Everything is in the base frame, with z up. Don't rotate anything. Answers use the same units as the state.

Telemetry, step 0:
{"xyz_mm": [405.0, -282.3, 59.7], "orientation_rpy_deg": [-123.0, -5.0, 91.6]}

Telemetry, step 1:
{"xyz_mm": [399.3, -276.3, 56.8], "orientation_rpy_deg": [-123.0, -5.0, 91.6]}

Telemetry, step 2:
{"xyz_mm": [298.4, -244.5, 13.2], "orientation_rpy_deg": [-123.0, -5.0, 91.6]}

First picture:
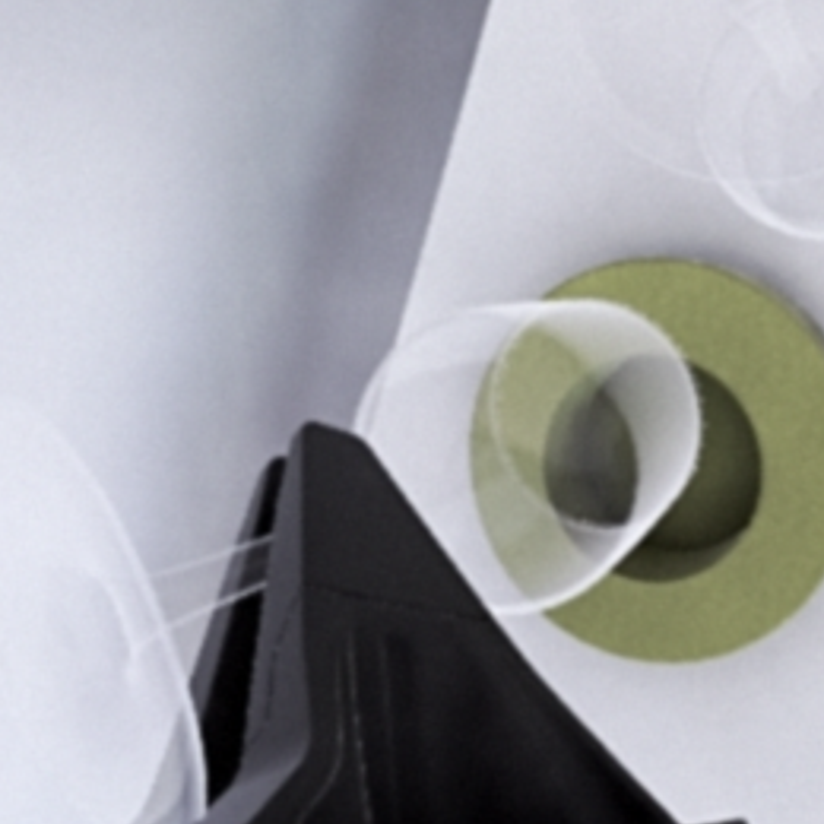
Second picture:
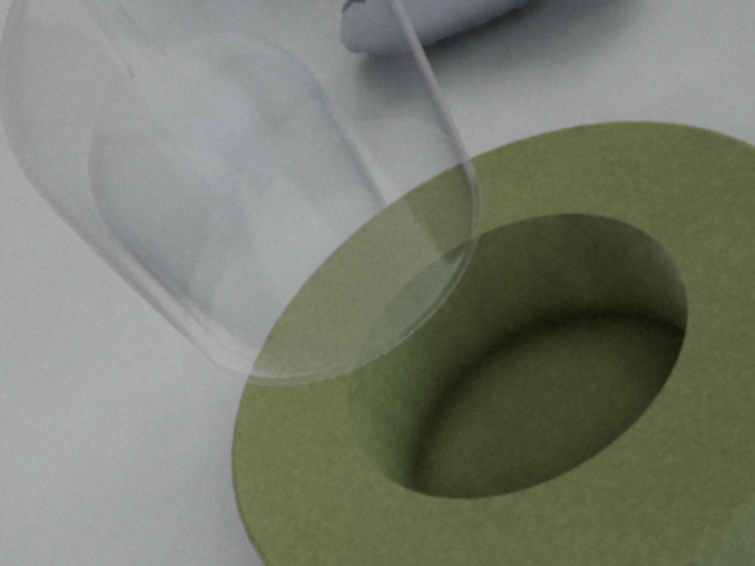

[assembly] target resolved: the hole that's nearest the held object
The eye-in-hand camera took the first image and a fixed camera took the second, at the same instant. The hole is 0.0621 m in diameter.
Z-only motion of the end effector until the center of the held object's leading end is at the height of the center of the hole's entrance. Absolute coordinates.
[298.4, -244.5, -16.7]
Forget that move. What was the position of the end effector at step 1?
[399.3, -276.3, 56.8]
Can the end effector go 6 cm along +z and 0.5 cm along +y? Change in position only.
[0.0, 5.0, 60.0]
